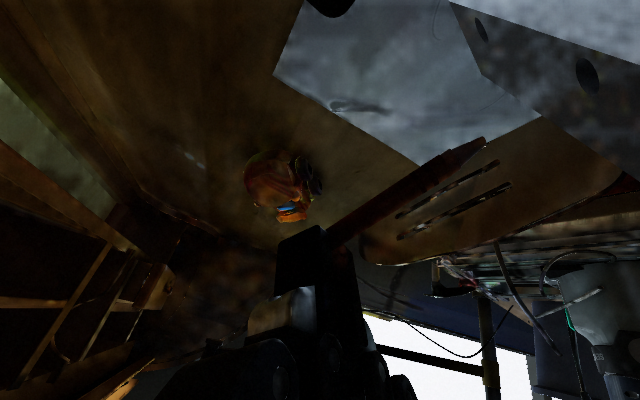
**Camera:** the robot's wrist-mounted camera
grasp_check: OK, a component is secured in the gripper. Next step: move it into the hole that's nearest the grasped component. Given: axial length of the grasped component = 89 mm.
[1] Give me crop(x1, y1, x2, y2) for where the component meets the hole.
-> crop(330, 0, 640, 310)
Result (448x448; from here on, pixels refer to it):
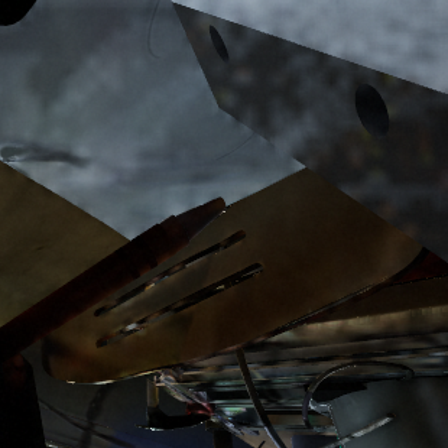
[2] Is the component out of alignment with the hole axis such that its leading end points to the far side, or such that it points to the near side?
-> far side
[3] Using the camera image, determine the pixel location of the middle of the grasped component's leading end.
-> x=223, y=202
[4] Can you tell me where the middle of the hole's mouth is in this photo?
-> x=371, y=112
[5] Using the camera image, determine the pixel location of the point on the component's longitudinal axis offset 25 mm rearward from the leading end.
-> x=128, y=263
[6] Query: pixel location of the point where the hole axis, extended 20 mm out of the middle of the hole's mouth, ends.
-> x=262, y=178
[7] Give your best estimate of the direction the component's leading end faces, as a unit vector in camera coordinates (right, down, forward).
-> [0.79, -0.56, -0.26]
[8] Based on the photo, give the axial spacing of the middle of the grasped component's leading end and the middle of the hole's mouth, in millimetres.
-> 28.6
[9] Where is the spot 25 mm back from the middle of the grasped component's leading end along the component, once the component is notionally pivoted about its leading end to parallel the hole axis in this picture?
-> x=127, y=261
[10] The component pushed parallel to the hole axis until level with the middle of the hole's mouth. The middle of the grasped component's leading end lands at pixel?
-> x=372, y=111
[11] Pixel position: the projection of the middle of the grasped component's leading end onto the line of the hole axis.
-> x=223, y=203
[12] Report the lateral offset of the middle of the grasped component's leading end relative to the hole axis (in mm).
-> 0.4
